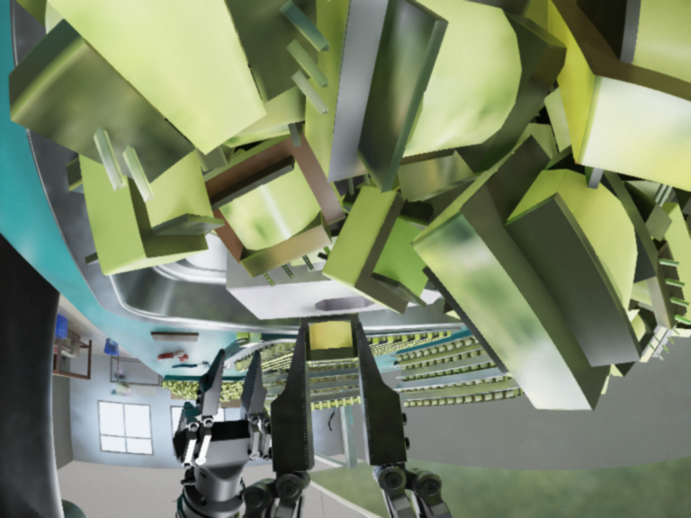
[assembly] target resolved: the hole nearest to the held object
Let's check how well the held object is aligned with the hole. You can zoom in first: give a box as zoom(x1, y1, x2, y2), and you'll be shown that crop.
zoom(220, 270, 390, 440)
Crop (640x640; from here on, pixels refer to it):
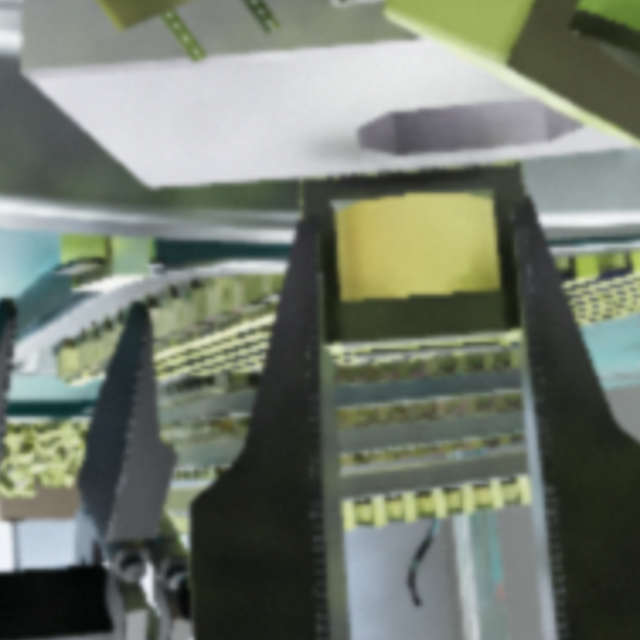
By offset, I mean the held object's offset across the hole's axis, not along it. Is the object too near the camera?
No
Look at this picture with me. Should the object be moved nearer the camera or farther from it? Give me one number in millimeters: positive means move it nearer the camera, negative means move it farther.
+4.9 mm
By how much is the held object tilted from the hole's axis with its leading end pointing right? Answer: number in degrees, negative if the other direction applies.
1
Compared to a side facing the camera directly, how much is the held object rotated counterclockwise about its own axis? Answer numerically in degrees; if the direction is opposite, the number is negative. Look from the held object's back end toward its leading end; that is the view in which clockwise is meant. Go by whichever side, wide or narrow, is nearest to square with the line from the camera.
1
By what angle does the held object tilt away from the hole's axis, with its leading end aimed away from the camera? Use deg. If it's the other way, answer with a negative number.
1
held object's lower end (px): (412, 178)
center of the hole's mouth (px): (473, 128)
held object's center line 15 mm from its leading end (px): (422, 310)
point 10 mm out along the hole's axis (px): (483, 217)
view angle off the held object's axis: 77°
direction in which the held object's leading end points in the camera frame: [-0.09, -0.91, 0.40]
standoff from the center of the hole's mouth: 3.9 mm
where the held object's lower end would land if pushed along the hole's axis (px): (409, 145)
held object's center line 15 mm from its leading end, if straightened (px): (424, 310)
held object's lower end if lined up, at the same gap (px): (477, 163)
